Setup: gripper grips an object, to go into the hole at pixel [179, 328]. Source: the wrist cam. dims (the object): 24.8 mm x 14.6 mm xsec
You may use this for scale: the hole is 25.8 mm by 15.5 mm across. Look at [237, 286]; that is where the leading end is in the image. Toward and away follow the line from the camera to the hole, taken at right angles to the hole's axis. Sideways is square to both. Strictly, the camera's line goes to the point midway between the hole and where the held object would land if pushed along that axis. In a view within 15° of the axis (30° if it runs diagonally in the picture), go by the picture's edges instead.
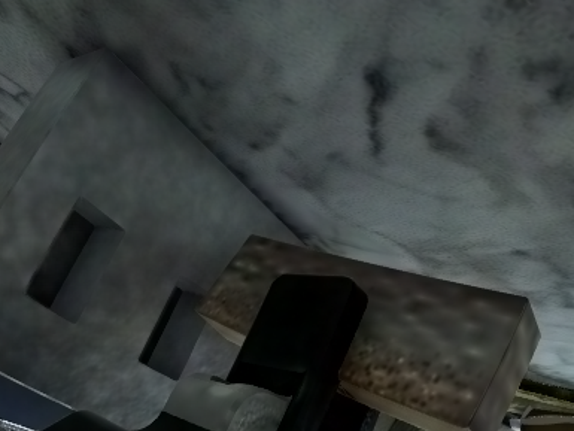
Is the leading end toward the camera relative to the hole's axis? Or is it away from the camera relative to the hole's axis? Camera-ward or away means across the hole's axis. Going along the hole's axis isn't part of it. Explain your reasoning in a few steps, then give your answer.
Leading end at [237, 286], hole at [179, 328]
Gap along the axis ≈ 11.6 mm
Pushed straight in, it lands at [207, 280]
Its miss has a component of 15.8 px away from the camera
Scale that way ≈ 2.79 px/mm
Offset = 15.8 / 2.79 = 5.7 mm
So: away

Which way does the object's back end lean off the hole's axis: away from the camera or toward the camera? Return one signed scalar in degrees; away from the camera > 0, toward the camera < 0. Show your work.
If it were straight, the object would be seen about 46° from end-on
It's seen about 41° from end-on
Its back end leans 46 - 41 = 5° toward the camera, so its leading end points away from the camera
So: -5

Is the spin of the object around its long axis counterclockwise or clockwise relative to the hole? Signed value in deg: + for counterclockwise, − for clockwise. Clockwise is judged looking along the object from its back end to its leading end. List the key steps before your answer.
Across its leading end, its midline runs from [209, 324] to [265, 249]
Matched to the hole, that would run from [213, 327] to [261, 245]
So it's rolled about 7° clockwise
So: -7

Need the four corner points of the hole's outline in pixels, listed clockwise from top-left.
[181, 272], [217, 298], [177, 382], [137, 360]

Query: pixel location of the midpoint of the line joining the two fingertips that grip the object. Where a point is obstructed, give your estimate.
[343, 304]

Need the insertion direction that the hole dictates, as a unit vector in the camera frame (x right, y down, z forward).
[-0.73, 0.06, 0.69]

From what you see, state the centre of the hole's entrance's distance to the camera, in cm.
14.8 cm

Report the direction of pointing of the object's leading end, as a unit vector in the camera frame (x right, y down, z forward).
[-0.62, -0.03, 0.78]

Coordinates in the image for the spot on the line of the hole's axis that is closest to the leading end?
[208, 337]
